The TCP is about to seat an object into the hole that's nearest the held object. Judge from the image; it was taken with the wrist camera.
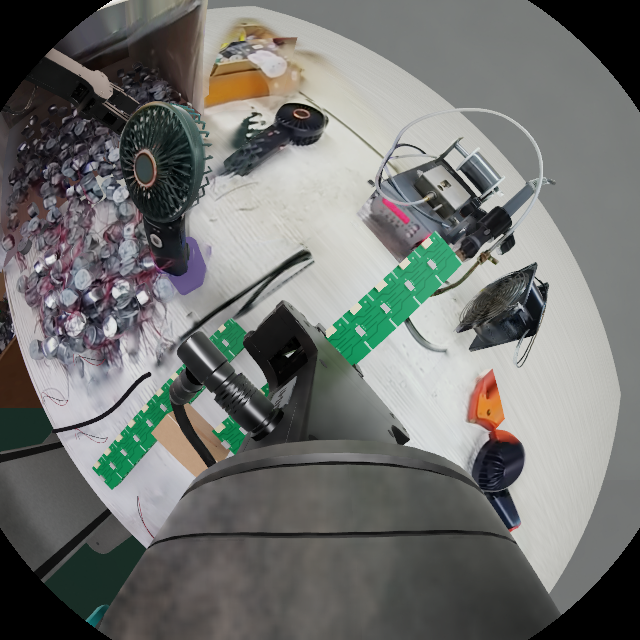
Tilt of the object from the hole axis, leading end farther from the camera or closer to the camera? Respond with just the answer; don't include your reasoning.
farther

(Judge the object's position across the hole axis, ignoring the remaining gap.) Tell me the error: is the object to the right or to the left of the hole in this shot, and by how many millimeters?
To the right, 21.0 millimeters

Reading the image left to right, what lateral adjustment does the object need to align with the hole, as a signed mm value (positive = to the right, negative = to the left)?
-21.0 mm

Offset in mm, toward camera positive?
-7.8 mm

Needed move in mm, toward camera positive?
7.8 mm

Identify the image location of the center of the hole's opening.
(199, 432)

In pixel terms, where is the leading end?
(224, 445)

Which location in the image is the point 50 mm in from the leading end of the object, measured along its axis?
(266, 411)

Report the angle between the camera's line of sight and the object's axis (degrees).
52°

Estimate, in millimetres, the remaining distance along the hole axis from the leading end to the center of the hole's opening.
3.2 mm

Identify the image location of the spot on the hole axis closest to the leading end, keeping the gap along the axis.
(202, 430)

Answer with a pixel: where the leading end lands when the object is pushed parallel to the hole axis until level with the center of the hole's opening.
(222, 448)
